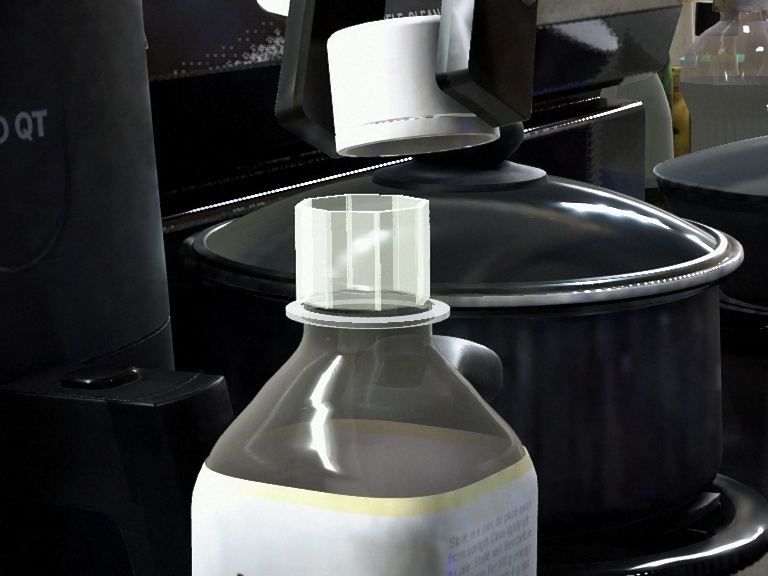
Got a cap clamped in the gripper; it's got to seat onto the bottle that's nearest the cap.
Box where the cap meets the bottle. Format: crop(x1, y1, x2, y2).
crop(260, 0, 690, 430)
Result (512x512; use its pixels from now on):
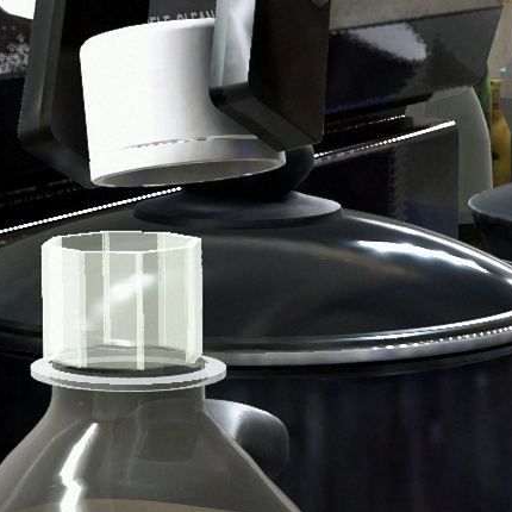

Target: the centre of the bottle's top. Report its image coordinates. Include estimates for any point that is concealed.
[121, 240]

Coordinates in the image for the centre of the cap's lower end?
[189, 175]

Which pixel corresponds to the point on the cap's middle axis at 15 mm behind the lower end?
[178, 81]

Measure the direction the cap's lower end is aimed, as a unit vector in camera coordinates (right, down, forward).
[0.11, 0.99, -0.03]

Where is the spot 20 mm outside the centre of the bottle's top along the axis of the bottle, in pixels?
[119, 117]

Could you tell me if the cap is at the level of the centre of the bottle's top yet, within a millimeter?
no

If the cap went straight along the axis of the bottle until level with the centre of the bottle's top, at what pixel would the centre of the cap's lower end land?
[190, 245]

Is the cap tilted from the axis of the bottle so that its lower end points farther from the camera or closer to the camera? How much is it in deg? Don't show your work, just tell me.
11° closer

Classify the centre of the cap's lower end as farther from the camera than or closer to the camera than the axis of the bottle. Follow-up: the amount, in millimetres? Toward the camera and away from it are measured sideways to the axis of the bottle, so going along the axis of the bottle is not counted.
7.2 mm closer

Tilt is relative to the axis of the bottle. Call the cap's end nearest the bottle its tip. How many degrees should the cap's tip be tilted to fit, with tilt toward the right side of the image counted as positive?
-5°
